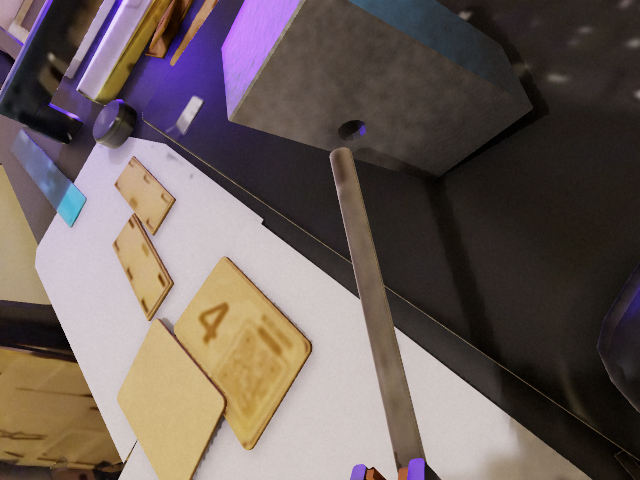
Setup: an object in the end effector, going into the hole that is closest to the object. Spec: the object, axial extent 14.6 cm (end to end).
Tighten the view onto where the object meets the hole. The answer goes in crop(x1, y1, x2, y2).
crop(270, 80, 430, 240)
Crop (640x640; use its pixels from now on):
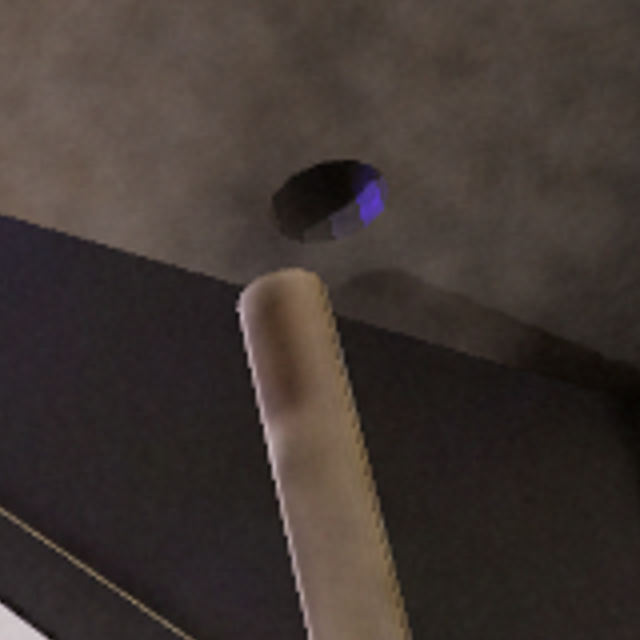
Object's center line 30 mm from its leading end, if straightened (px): [350, 592]
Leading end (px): [281, 297]
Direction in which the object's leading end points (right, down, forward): [-0.17, -0.90, 0.41]
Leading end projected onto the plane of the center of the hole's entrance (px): [271, 253]

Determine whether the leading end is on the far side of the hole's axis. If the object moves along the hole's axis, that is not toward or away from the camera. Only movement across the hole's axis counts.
Yes
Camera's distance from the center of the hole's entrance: 14.8 cm
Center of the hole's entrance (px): [328, 202]

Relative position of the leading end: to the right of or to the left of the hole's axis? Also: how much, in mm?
Left, 6 mm

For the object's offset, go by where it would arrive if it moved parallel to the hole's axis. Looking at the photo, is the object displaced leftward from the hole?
Yes

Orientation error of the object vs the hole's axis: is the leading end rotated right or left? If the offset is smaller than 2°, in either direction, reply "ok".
ok

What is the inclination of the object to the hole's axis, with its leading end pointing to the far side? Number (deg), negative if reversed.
-1
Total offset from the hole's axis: 8 mm
